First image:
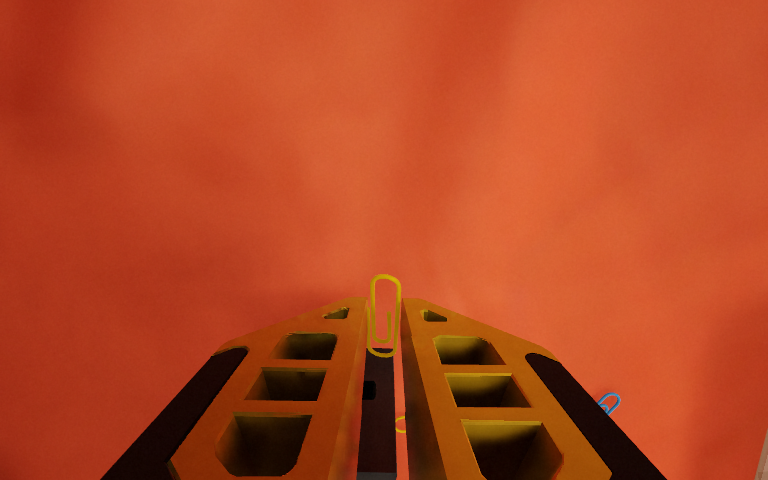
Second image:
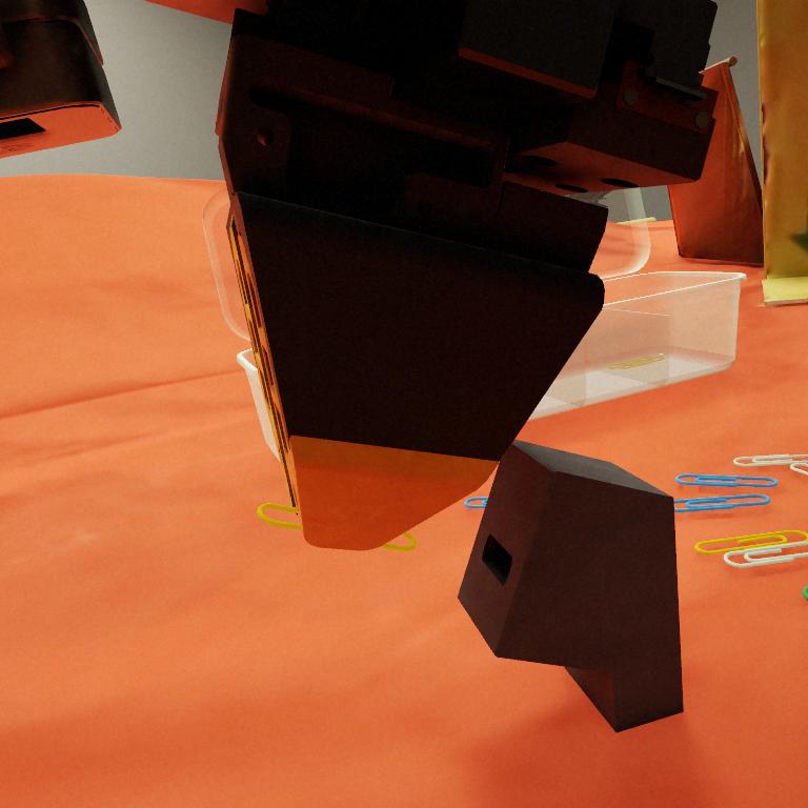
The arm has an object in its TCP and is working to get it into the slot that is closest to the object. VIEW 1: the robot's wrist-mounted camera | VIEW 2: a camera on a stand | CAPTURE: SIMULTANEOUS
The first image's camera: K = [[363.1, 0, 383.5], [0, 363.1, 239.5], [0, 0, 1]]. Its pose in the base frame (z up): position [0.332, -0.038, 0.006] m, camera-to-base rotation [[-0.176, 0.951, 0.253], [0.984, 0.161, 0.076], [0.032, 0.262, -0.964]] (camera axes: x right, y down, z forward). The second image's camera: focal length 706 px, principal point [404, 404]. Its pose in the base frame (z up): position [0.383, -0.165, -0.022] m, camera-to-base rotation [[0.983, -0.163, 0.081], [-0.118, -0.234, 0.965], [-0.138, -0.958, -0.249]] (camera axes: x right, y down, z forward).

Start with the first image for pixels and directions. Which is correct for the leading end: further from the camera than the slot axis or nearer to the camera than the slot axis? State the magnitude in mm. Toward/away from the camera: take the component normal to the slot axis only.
3 mm further
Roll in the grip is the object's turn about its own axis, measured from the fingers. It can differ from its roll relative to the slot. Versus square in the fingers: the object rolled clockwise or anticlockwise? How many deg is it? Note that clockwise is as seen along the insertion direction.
10° clockwise
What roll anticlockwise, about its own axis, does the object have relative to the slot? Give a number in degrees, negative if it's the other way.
-10
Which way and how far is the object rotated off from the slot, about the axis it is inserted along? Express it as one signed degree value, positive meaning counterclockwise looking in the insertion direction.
-10°
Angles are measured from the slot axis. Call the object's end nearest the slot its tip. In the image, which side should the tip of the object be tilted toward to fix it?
Left
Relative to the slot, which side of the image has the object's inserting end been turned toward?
Right
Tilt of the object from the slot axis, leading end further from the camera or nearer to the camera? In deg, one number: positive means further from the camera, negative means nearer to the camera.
+1
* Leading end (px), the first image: [381, 356]
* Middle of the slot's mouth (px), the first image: [354, 389]
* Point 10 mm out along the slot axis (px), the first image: [354, 372]
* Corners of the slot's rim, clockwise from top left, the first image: [332, 379], [376, 380], [376, 399], [330, 398]
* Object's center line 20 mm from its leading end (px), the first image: [381, 314]
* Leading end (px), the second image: [415, 541]
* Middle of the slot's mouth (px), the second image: [496, 558]
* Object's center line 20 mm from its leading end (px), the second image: [328, 526]
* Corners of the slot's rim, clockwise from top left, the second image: [489, 531], [513, 559], [504, 587], [480, 558]
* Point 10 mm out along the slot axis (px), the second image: [453, 550]
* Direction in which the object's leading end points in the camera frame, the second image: [0.91, 0.22, 0.34]
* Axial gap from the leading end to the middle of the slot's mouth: 16 mm
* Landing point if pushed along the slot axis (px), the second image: [480, 553]
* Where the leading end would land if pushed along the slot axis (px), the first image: [378, 383]
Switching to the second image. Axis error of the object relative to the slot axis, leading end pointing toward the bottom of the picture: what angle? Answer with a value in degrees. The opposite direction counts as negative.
0
